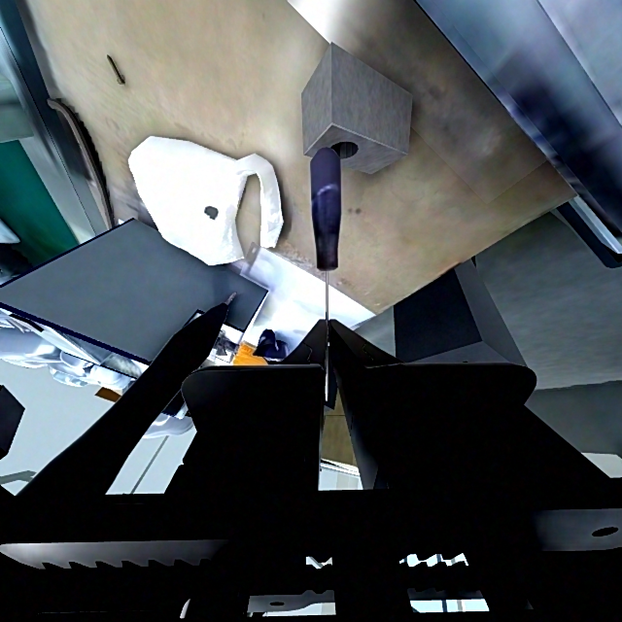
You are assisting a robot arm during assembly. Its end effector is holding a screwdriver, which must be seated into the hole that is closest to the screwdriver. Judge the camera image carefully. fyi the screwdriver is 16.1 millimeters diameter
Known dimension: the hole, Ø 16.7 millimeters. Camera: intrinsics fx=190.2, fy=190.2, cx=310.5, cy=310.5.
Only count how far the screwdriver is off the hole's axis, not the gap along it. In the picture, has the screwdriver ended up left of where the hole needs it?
Yes
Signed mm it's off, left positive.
9.2 mm
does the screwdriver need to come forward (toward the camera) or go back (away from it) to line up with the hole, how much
back, 12.7 mm
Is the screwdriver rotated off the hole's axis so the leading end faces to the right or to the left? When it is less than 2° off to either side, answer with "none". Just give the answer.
none
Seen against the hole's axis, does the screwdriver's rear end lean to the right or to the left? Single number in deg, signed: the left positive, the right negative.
0
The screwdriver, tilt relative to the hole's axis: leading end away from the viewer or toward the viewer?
Away
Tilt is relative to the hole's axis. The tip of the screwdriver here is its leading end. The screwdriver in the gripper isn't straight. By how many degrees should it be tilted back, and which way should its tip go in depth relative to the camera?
4°, tip toward the camera
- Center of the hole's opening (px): (343, 151)
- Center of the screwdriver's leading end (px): (325, 153)
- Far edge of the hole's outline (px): (342, 159)
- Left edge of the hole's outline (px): (327, 152)
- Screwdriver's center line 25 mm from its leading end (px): (326, 207)
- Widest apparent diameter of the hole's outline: 31 px
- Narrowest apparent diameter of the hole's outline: 17 px
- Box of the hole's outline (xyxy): [328, 141, 358, 159]
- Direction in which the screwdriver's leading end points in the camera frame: [-0.03, -0.99, -0.16]
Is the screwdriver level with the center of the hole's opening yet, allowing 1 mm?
No
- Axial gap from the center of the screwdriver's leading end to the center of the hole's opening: 6.6 mm
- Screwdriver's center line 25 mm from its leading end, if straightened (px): (325, 208)
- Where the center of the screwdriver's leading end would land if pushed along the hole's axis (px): (325, 138)
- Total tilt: 4°
